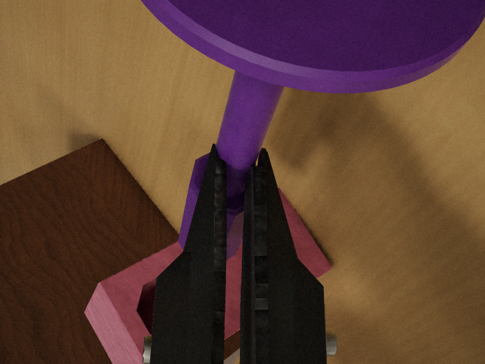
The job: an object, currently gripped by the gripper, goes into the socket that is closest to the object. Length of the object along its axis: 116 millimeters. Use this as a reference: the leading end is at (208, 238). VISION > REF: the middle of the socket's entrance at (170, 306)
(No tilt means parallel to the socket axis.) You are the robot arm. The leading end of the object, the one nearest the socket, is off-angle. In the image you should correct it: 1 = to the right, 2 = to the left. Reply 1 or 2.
2

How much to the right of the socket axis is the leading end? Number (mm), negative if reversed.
3.9

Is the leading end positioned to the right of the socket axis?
Yes

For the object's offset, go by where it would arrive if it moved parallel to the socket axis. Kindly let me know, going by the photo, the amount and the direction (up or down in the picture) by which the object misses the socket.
Up, 14.1 mm

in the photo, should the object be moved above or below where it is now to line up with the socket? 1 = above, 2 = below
2

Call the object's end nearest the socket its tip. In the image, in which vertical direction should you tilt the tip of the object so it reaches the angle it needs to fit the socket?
Up

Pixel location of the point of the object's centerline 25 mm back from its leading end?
(219, 204)

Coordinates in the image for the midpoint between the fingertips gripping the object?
(237, 142)

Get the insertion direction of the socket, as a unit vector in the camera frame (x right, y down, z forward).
[-0.34, 0.41, 0.85]

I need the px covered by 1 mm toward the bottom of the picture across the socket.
2.9

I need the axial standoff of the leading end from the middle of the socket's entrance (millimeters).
31.2

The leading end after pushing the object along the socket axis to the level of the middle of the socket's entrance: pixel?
(183, 267)

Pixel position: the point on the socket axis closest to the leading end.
(195, 281)

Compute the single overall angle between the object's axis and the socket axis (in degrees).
10
